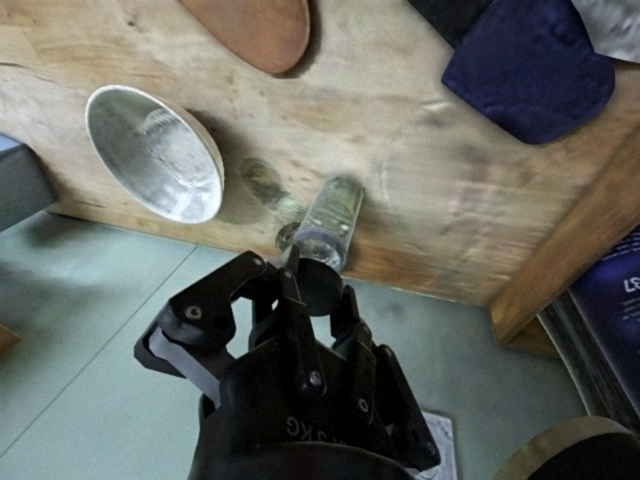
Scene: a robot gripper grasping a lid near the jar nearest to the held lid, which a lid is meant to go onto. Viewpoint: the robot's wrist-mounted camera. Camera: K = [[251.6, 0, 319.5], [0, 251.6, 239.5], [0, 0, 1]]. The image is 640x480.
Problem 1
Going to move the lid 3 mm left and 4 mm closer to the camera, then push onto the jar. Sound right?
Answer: Not yet. Swing the lid's tail end 4 degrees farther from the camera, pivoting on its leading end. Then make that move, and slide it straight on.
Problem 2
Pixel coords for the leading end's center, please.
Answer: [310, 282]
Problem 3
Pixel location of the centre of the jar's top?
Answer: [315, 258]
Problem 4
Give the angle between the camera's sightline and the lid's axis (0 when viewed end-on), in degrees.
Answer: 51 degrees
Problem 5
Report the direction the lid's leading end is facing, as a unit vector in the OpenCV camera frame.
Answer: [0.21, -0.62, 0.75]
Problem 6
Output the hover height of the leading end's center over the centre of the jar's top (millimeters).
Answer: 21 mm
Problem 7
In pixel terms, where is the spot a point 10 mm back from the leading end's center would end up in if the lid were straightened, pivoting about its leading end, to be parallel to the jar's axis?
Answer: [306, 293]
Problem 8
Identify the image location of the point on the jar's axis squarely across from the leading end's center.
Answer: [307, 278]
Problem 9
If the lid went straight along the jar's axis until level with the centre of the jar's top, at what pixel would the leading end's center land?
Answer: [317, 262]
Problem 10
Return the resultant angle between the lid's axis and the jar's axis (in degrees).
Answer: 4 degrees
